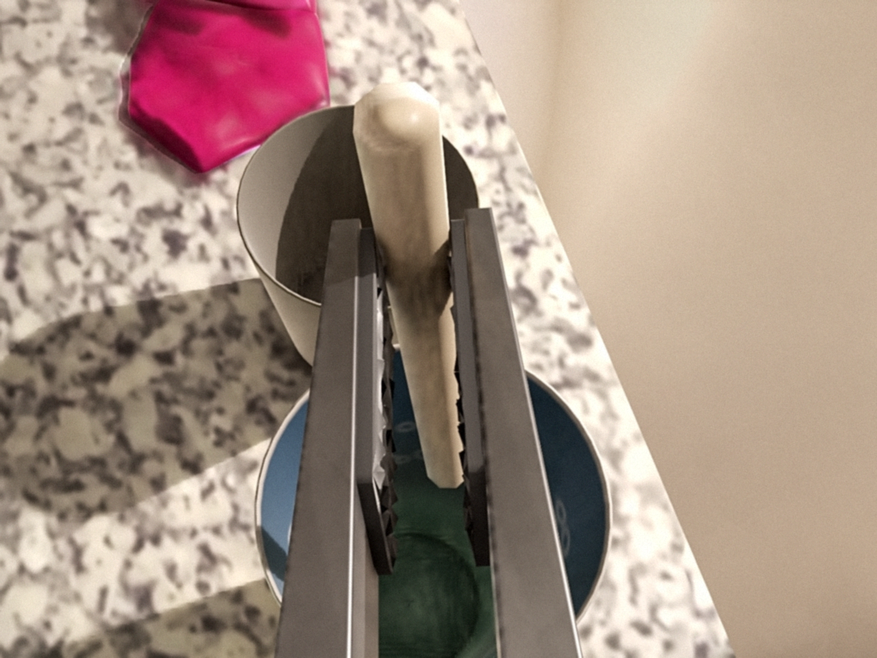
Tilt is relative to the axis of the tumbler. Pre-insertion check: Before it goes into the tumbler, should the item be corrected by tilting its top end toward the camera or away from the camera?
Its top end should be tilted 2.3° away from the camera.
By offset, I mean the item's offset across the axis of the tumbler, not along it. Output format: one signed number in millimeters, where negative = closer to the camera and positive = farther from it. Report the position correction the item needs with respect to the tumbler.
-9.4
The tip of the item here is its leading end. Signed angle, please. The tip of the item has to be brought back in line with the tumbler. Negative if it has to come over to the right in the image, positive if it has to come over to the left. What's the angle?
6.6°
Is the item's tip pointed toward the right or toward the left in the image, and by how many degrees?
Toward the right, 6.6°
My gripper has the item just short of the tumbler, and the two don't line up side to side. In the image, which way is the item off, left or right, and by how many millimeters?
Right, 0.8 mm
